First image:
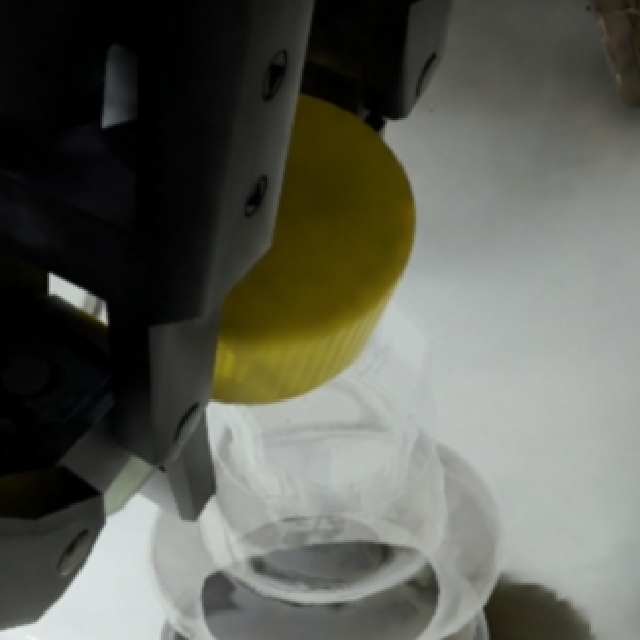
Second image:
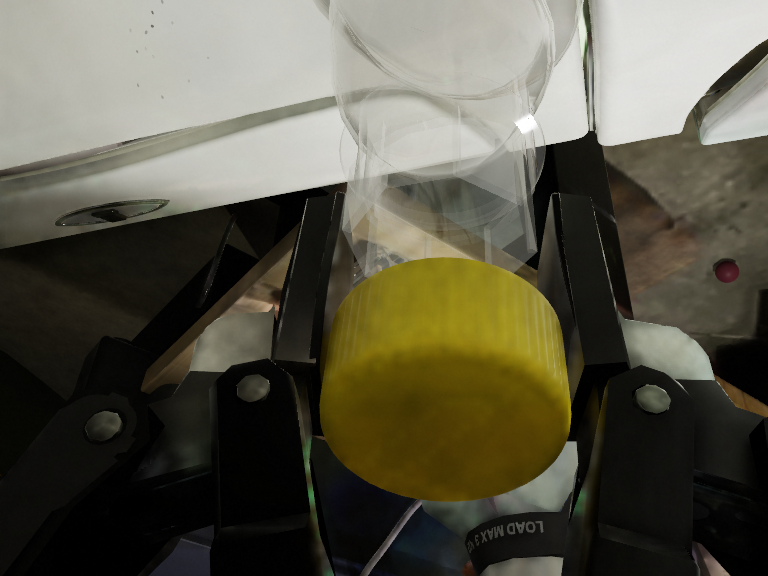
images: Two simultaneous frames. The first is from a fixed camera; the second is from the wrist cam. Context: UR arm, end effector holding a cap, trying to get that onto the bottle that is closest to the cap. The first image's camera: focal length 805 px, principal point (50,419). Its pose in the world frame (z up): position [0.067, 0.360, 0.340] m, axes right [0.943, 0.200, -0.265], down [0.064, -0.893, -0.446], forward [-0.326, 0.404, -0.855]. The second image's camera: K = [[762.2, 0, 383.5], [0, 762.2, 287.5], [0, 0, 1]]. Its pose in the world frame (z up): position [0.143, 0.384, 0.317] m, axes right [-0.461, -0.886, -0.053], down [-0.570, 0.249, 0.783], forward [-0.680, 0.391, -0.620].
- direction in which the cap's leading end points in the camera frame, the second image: [0.07, -0.66, 0.75]
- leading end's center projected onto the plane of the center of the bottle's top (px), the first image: (246,329)
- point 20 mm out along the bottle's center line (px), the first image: (326,265)
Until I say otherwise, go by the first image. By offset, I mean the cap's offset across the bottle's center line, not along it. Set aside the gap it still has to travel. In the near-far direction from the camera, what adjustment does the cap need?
Move it nearer the camera.
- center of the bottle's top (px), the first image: (322,355)
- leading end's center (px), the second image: (444,345)
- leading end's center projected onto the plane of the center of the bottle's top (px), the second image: (445,287)
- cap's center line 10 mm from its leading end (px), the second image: (444,395)
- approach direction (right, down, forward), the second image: [0.05, -0.78, 0.62]
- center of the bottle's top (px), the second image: (440,241)
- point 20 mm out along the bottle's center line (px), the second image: (439,353)
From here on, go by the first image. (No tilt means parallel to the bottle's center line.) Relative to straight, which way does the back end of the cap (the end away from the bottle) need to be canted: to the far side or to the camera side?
Far side
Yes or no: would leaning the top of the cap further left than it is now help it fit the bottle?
yes
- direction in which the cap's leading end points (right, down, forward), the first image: [0.12, 0.37, 0.92]
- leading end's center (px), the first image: (241,282)
